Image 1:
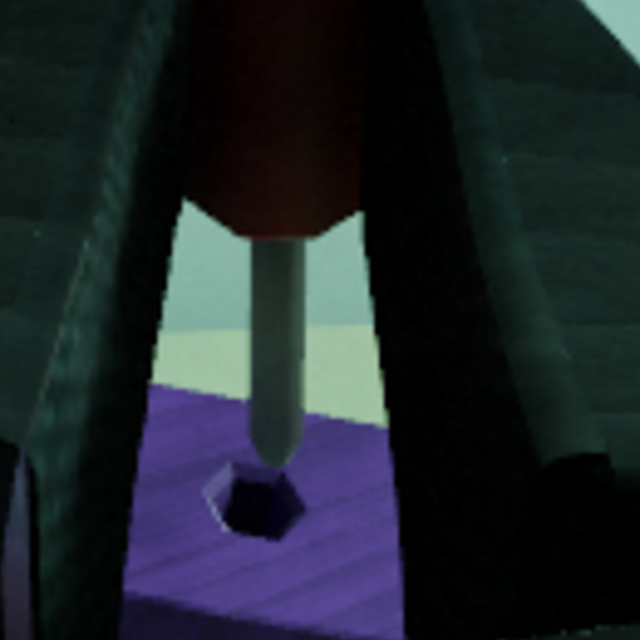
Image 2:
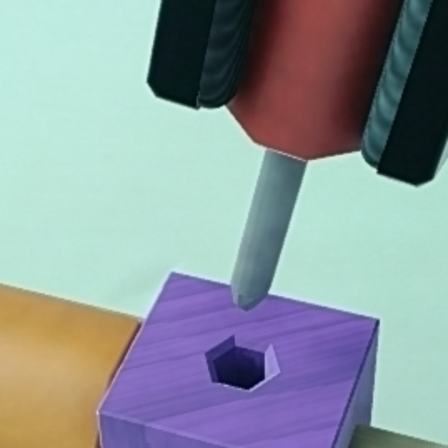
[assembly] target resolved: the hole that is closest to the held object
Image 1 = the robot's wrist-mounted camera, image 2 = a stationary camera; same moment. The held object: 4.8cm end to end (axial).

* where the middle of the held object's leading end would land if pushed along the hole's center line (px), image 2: (245, 345)
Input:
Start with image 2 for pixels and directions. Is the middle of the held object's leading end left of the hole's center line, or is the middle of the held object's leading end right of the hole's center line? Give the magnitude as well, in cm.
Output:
0.0 cm
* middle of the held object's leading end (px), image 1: (275, 459)
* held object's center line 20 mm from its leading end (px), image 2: (287, 154)
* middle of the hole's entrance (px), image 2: (242, 363)
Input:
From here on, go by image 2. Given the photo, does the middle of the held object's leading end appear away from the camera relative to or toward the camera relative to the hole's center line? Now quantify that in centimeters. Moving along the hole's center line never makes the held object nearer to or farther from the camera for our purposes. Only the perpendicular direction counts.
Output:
0.3 cm away
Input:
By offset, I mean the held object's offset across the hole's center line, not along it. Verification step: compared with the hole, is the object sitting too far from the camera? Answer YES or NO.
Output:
YES
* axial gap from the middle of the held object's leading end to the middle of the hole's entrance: 0.6 cm
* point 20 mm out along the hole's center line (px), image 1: (308, 276)
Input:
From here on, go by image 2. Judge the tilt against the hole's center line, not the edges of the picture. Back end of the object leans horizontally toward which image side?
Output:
Right
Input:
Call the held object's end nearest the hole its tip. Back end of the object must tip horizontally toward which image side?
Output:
Left
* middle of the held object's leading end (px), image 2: (244, 304)
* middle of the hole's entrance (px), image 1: (254, 500)
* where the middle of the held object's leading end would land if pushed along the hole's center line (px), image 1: (259, 526)
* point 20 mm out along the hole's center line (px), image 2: (241, 219)
